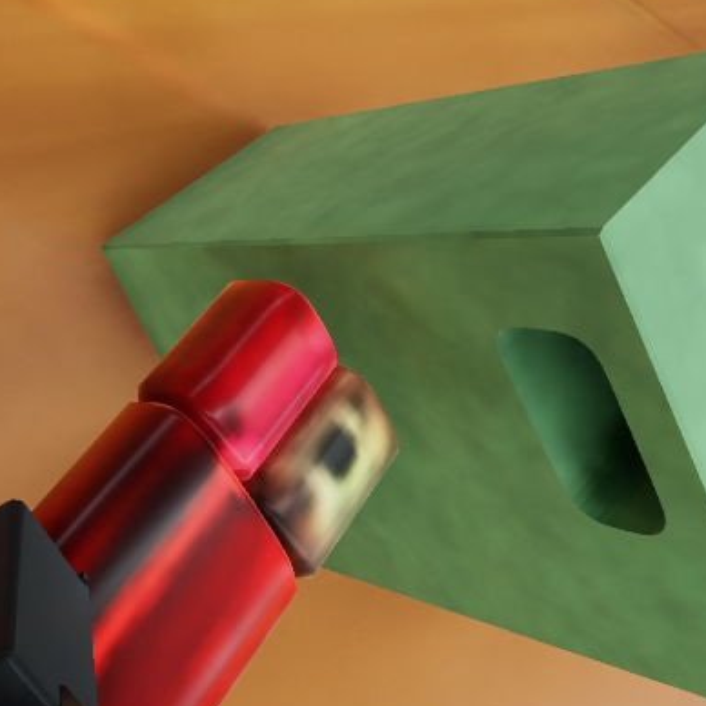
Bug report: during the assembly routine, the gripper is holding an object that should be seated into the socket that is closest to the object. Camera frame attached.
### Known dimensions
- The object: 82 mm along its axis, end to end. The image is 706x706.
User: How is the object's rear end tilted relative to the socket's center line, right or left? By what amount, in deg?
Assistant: 9° right
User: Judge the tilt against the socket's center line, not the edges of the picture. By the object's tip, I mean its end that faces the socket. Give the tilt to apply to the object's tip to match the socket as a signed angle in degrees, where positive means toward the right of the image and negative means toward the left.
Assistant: +9°
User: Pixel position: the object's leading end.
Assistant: (323, 358)
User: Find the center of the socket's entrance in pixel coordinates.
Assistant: (580, 432)
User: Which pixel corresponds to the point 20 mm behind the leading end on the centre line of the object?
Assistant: (191, 529)
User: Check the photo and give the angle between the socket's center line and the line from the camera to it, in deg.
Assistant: 54
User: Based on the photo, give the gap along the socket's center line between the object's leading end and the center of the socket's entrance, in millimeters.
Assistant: 11.6
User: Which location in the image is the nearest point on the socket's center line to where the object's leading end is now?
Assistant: (507, 517)
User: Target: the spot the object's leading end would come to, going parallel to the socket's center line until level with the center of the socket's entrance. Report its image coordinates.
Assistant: (401, 289)
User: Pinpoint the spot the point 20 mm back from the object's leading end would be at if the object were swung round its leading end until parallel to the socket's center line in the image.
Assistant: (162, 501)
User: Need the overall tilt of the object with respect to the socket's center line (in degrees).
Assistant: 9
